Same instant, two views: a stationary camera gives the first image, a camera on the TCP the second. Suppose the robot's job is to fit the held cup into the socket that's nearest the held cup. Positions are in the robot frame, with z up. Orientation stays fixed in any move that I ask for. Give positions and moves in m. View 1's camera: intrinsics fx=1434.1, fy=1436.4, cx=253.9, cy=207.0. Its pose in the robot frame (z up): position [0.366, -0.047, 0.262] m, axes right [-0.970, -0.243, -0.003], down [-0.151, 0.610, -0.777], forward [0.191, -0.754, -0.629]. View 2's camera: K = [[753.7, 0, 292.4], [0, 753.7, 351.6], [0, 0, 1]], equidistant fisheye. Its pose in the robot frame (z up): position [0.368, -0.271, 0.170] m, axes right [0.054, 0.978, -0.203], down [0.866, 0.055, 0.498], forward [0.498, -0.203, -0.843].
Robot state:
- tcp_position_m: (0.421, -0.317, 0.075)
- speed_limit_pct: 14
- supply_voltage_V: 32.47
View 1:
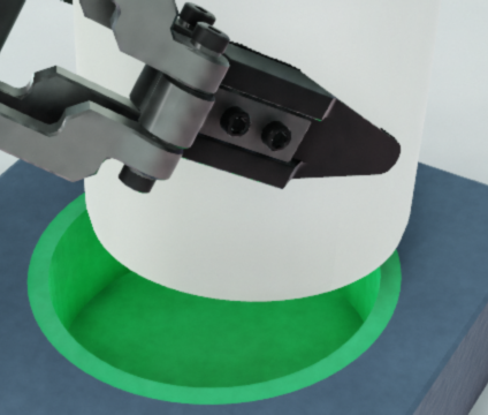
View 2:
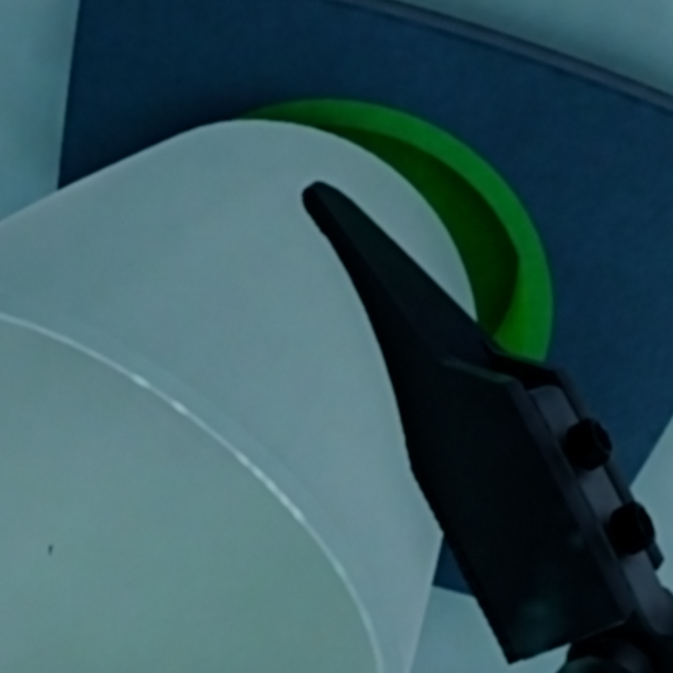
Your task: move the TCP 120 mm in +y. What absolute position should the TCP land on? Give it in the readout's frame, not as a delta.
(0.421, -0.197, 0.075)
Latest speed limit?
14%
